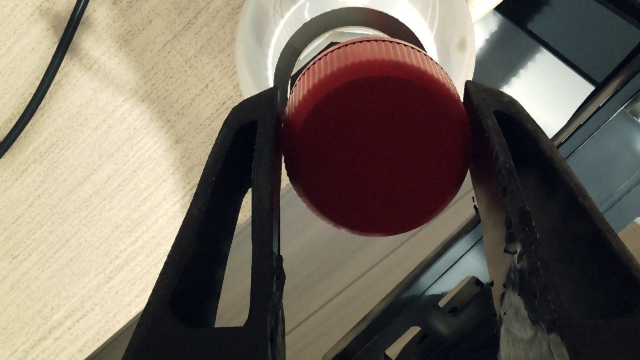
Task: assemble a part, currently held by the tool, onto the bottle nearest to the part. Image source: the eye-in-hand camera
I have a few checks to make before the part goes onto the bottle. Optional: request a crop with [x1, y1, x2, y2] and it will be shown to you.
[210, 0, 540, 330]
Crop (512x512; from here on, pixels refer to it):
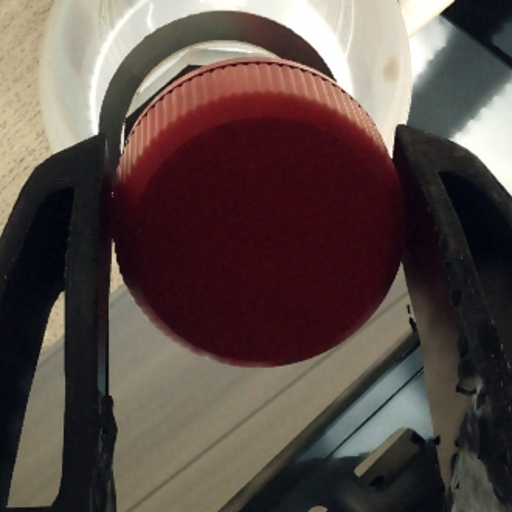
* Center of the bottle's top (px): (221, 167)
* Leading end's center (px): (251, 191)
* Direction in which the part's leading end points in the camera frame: [0.01, -0.39, 0.92]
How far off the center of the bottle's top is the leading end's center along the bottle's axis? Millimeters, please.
Unclear from nearly end-on: roughly 0 to 10 mm. A look from the side would settle it.
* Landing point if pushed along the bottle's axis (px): (250, 176)
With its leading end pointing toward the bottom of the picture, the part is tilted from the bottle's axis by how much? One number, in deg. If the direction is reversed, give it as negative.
-3.2
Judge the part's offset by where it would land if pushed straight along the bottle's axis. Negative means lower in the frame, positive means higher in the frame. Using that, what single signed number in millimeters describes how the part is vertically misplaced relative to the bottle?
-1.1 mm
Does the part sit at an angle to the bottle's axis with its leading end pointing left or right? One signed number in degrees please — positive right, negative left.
-2.3
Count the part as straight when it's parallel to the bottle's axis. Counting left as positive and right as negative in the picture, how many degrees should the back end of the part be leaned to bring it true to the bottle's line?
2.3°
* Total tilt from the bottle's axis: 3.9 degrees
